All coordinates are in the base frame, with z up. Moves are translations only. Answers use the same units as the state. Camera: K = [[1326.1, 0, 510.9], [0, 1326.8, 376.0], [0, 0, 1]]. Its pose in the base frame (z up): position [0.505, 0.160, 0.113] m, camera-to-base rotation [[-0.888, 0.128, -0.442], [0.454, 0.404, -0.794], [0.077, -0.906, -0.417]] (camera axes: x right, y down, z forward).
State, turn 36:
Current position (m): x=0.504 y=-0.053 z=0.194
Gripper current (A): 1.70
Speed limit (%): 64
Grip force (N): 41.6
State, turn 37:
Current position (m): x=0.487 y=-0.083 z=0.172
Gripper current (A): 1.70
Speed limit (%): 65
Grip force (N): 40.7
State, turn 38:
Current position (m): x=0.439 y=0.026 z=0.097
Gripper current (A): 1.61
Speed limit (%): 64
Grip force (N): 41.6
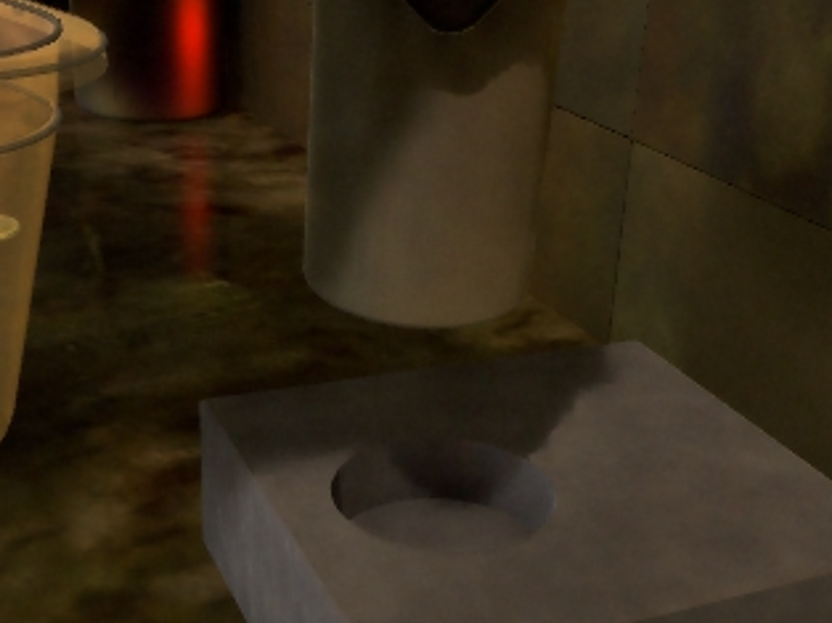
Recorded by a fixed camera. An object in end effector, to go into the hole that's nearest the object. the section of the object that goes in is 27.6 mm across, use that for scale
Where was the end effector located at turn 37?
x=0.487 y=-0.083 z=0.172
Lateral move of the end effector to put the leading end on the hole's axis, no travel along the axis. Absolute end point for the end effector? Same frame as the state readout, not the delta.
x=0.433 y=0.025 z=0.097
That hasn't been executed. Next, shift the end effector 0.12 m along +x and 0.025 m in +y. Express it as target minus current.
x=0.120 y=0.025 z=0.000
